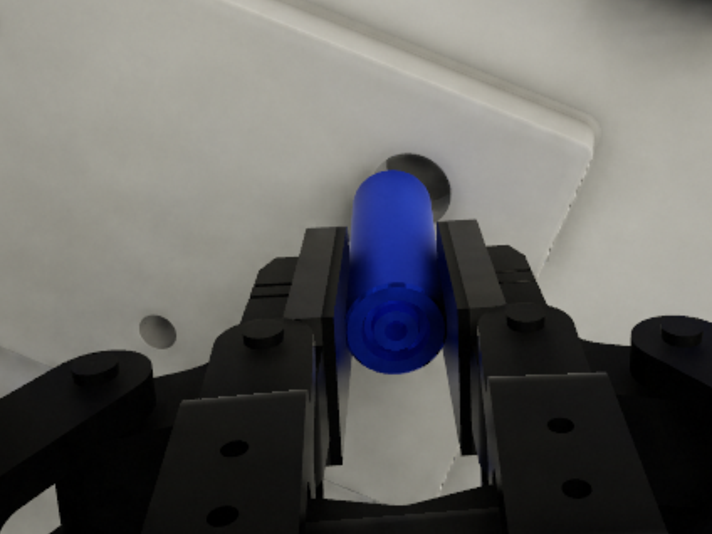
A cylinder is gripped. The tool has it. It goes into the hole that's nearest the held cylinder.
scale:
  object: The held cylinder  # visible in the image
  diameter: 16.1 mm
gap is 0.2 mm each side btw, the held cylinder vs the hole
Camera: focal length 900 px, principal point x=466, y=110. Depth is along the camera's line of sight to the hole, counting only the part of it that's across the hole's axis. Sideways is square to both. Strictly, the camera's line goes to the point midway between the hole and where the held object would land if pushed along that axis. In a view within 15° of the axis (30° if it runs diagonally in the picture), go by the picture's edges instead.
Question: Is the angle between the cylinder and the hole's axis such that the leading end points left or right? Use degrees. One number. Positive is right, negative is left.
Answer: -11

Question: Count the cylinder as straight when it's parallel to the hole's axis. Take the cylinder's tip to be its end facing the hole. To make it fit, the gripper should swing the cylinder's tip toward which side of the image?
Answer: Right

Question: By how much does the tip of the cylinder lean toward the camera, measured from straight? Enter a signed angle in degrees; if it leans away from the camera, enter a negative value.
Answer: -8°

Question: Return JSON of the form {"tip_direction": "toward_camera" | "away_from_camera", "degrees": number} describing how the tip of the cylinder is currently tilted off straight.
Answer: {"tip_direction": "away_from_camera", "degrees": 8}

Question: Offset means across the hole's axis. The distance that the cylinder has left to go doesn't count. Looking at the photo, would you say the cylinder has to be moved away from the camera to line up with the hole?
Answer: No

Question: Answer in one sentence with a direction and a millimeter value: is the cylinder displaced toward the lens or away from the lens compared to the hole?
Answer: It is displaced 3.4 mm away from the lens.
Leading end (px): x=391, y=205
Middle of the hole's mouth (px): x=410, y=191
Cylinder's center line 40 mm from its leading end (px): x=395, y=301
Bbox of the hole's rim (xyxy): [371, 154, 450, 228]
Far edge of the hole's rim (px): x=393, y=223
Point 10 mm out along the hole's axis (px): x=400, y=212
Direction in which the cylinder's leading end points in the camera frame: [-0.09, -0.29, 0.95]
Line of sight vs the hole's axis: 27°
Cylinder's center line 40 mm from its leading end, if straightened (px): x=336, y=308
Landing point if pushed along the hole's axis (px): x=395, y=199
